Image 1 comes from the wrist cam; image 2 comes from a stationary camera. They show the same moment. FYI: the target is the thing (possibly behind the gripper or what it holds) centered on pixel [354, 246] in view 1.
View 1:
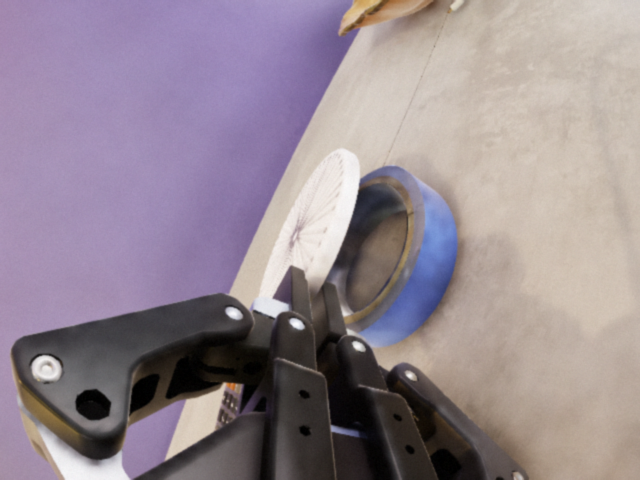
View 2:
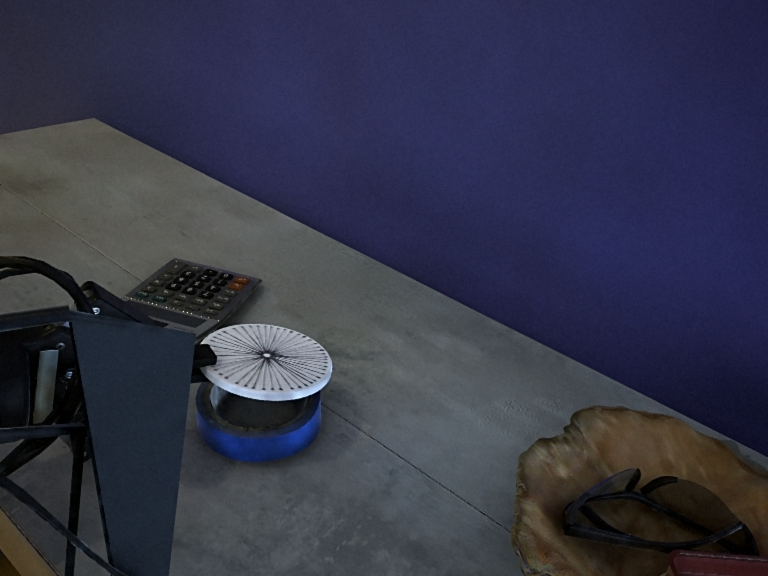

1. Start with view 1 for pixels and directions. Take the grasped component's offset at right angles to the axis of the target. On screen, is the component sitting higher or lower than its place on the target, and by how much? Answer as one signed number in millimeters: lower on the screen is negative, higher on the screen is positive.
-8.5 mm
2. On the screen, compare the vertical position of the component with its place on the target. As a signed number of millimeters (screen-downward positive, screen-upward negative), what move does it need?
-8.5 mm
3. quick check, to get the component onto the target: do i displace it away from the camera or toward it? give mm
toward the camera, 13.1 mm
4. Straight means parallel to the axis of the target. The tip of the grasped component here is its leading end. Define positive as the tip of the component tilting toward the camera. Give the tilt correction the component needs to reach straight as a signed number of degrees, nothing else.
-10.1
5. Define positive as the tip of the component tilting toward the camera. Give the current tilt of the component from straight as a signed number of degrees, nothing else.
10.1
